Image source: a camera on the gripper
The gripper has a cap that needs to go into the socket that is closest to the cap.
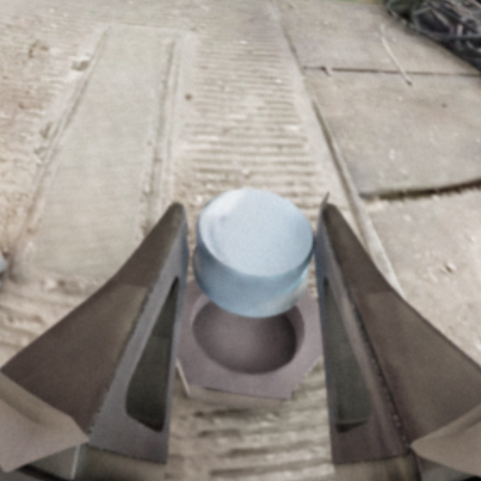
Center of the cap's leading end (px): x=250, y=267
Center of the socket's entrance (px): x=248, y=324
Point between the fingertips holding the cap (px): x=252, y=218
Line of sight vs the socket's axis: 22°
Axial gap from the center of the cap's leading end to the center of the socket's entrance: 19.4 mm
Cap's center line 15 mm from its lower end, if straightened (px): x=257, y=241
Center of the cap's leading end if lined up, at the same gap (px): x=256, y=300
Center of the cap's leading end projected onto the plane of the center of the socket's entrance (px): x=243, y=294
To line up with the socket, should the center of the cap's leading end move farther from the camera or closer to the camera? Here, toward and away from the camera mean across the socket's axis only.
Closer
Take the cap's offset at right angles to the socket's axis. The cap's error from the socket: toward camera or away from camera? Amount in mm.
Away from camera, 10.4 mm.
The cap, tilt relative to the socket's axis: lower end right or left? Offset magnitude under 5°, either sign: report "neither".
neither
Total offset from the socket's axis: 11.2 mm
